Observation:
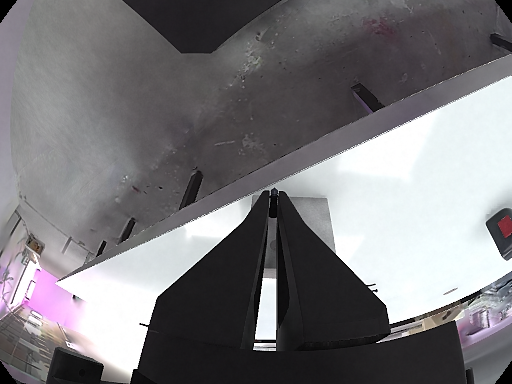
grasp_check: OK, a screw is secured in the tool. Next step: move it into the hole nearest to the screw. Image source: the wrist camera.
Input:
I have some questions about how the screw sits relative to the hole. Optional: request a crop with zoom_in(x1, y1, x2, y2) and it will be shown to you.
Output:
zoom_in(210, 160, 320, 270)
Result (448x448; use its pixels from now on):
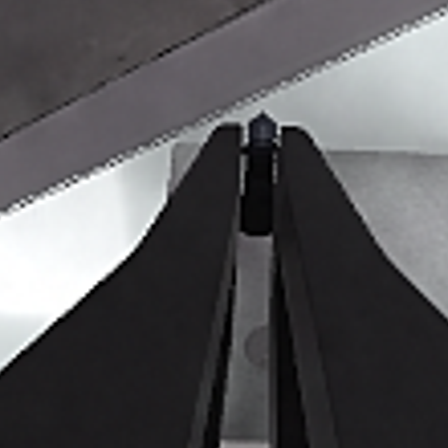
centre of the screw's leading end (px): x=256, y=214
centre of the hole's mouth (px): x=270, y=347
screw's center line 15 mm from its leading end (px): x=261, y=135
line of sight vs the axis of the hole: 29°
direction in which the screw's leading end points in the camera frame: [0.02, 0.68, 0.74]
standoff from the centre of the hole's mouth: 29 mm
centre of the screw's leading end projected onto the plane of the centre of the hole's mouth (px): x=248, y=330
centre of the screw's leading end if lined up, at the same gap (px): x=282, y=233
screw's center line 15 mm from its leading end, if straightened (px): x=261, y=133

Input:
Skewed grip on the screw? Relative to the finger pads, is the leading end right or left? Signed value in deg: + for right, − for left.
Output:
0

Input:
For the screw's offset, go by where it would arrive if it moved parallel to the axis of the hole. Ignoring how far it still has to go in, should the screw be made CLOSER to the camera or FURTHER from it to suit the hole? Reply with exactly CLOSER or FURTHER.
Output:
CLOSER
